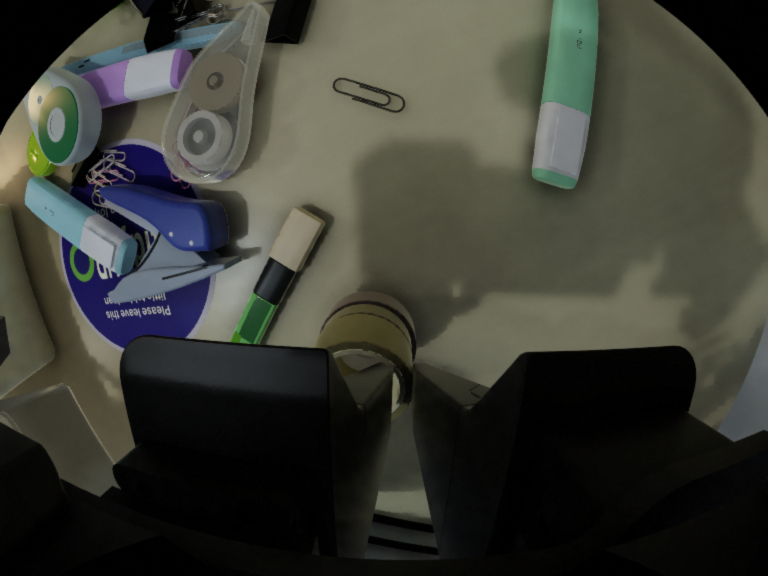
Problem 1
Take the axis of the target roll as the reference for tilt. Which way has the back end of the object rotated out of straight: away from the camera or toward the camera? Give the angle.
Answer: Away from the camera, 7°

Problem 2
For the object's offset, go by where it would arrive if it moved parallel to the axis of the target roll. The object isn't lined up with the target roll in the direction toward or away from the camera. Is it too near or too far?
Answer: Too near

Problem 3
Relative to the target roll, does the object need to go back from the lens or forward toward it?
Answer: Back from the lens, 8.0 mm.

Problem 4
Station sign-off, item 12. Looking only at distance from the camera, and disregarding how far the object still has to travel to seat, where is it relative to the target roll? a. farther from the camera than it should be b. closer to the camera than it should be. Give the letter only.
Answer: b
